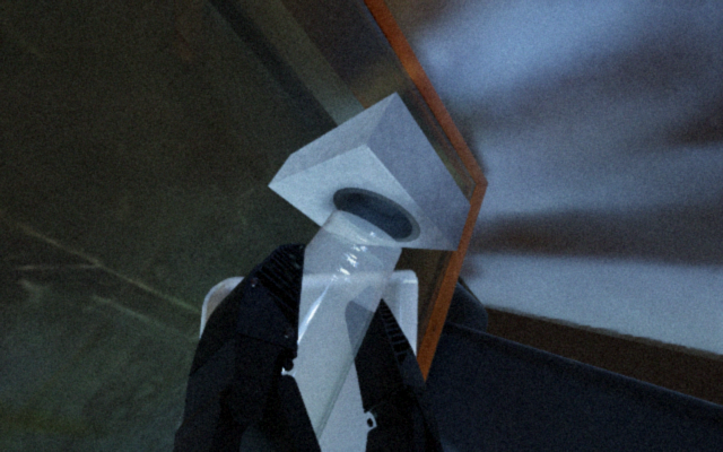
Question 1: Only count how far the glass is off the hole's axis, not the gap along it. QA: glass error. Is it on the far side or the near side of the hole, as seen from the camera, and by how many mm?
Near side, 10 mm
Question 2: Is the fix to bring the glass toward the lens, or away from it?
Away from the lens, 10 mm.
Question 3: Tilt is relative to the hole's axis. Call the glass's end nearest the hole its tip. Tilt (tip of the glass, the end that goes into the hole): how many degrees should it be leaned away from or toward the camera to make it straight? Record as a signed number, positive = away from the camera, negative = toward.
9°
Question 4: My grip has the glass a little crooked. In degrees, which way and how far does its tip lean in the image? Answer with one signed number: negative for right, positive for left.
-4°
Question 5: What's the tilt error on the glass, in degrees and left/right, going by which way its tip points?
4° right
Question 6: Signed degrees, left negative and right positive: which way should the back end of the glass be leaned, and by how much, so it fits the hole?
+4°
